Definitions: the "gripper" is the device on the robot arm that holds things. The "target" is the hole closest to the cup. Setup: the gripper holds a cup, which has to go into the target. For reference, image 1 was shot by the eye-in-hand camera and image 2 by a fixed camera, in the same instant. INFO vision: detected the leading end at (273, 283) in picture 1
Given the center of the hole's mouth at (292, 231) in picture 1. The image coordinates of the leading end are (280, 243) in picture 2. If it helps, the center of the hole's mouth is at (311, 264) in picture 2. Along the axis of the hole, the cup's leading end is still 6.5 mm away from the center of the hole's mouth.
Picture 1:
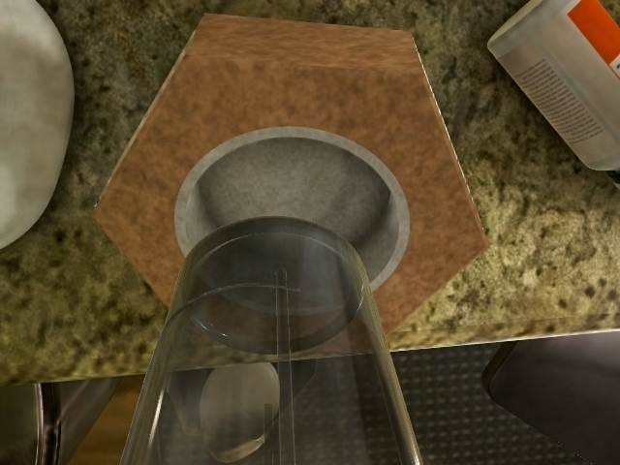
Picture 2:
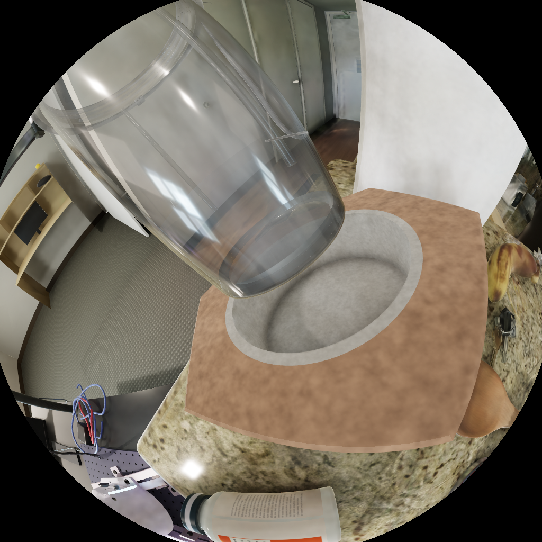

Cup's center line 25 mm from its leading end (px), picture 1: (273, 334)
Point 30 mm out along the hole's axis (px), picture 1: (288, 286)
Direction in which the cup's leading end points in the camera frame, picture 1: [-0.05, -0.65, 0.76]
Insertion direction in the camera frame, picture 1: [0.01, -0.61, 0.80]
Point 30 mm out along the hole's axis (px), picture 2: (274, 200)
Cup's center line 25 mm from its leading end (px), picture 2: (248, 203)
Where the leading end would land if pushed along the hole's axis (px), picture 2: (286, 253)
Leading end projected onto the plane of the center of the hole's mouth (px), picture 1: (274, 272)

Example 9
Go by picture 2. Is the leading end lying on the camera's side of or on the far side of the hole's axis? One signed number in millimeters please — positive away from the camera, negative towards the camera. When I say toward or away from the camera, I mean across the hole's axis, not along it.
+20.4

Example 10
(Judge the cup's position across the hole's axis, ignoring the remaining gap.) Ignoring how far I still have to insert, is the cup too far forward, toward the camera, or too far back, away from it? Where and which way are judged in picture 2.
It's too far back.

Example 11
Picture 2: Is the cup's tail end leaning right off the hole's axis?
No

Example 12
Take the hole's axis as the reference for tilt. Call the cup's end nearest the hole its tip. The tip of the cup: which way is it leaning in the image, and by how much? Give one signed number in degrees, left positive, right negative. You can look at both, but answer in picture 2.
-5.1°

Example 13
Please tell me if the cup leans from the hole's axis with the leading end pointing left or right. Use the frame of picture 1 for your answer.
Left
